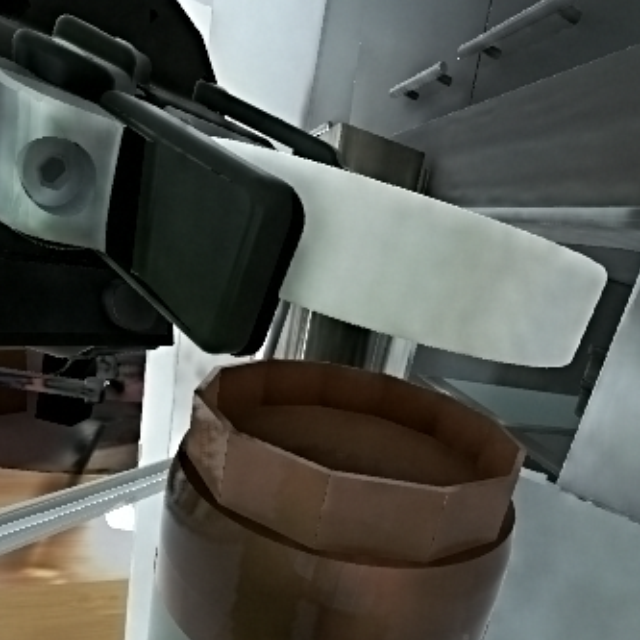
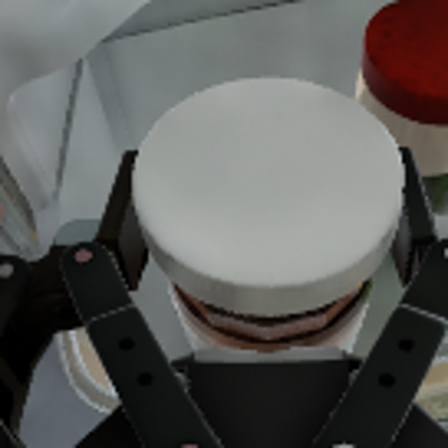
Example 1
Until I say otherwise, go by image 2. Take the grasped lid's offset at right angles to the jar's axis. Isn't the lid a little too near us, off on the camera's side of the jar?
Yes
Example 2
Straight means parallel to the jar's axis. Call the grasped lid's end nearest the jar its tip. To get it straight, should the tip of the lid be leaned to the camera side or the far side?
Lean it 4° to the far side.
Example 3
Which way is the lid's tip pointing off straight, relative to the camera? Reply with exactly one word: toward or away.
toward
